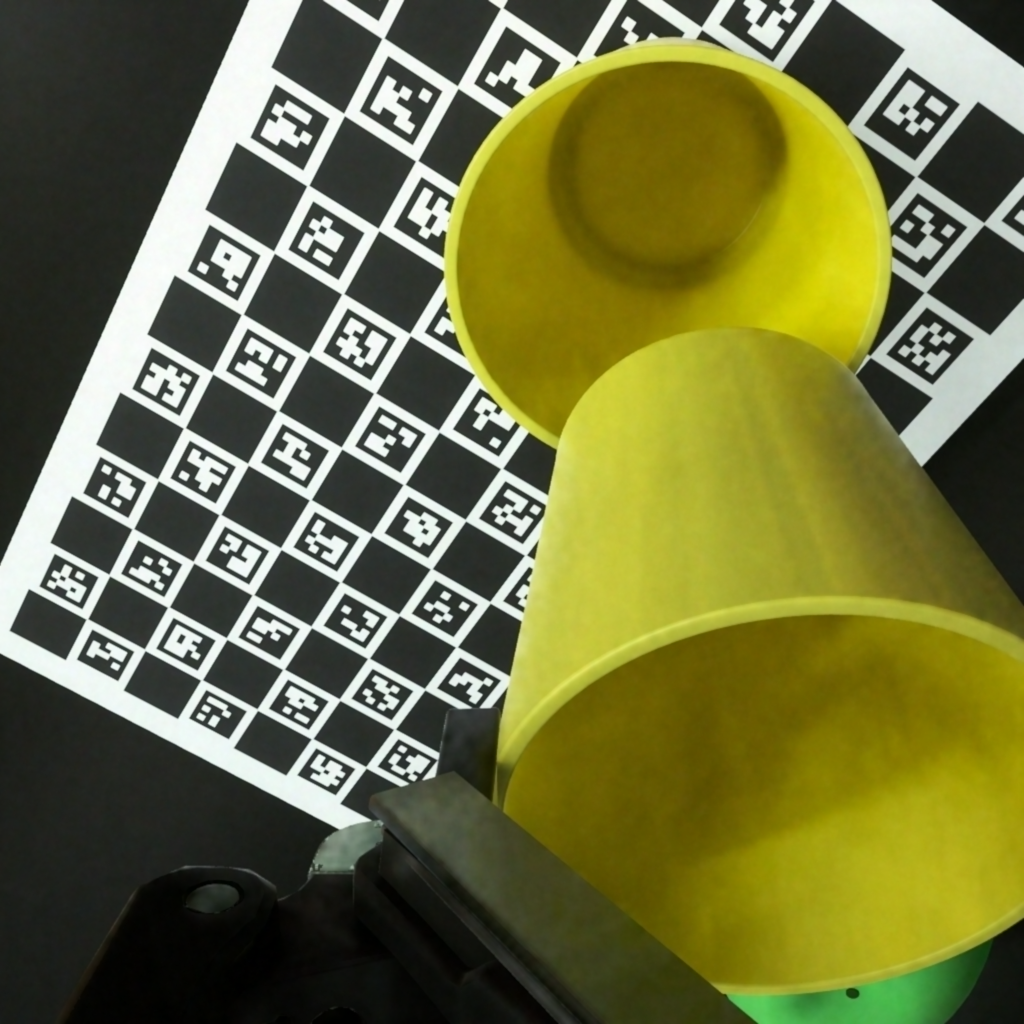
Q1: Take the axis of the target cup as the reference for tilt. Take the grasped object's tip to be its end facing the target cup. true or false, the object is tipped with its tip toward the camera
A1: true
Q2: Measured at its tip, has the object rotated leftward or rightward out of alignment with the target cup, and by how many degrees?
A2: Leftward, 5.2°
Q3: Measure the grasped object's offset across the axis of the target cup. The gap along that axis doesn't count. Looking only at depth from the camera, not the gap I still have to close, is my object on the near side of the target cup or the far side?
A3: It's on the far side.
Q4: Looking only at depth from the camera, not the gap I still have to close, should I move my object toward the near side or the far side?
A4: Toward the near side.
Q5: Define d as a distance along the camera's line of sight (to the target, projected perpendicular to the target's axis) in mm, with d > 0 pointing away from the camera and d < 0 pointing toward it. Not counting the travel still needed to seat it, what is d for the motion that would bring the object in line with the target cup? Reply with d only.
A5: -31.4
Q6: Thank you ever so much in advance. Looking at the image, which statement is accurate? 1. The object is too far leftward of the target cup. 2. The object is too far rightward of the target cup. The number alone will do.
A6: 2
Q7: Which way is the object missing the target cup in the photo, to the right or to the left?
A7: It's missing it to the right.
